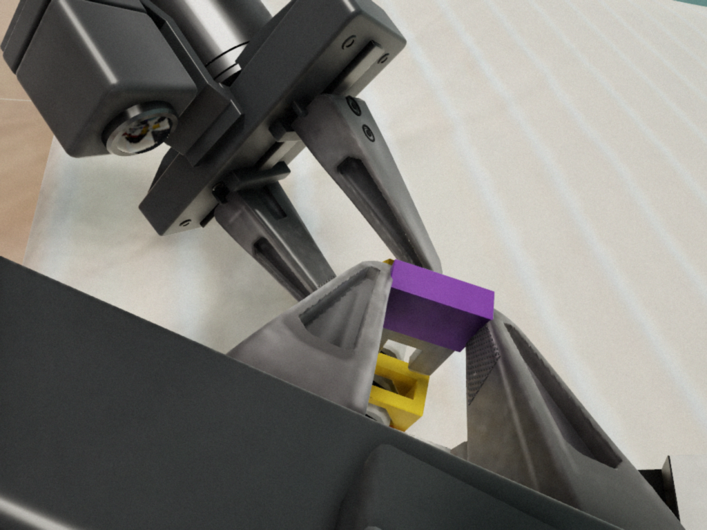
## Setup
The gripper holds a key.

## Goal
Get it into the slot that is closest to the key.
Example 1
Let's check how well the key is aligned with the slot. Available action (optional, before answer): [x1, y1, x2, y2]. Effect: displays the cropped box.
[290, 210, 470, 390]
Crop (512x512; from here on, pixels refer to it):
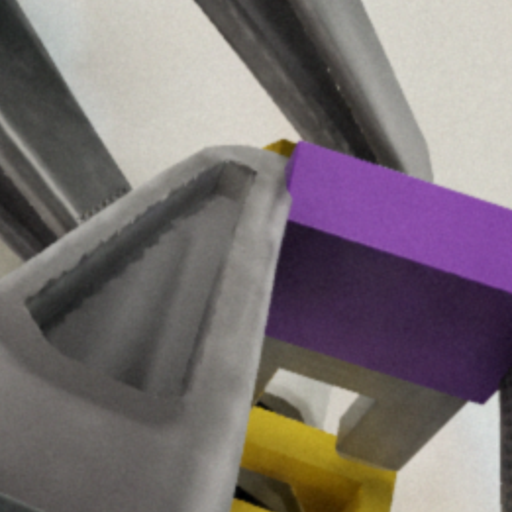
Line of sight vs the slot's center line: 26°
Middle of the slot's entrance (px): (247, 471)
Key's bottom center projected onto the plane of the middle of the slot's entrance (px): (270, 450)

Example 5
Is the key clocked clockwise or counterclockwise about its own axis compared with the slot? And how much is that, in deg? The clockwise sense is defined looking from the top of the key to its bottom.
2° counterclockwise

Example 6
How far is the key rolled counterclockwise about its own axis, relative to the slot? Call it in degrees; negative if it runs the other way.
2

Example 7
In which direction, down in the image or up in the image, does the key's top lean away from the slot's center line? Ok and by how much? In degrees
1° down

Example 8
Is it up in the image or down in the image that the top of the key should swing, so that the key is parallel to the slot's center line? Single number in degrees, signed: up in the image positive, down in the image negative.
1

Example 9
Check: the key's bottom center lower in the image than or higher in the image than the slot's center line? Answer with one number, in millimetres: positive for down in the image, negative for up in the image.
-2.7
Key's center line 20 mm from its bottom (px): (344, 349)
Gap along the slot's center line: 5.0 mm
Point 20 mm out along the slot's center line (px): (303, 392)

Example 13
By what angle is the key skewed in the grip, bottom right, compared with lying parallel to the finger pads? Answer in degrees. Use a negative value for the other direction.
0

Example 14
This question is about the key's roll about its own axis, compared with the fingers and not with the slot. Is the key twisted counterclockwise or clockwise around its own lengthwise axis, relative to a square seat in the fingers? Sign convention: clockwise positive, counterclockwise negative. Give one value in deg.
-7
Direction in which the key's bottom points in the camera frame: [-0.21, 0.55, 0.80]
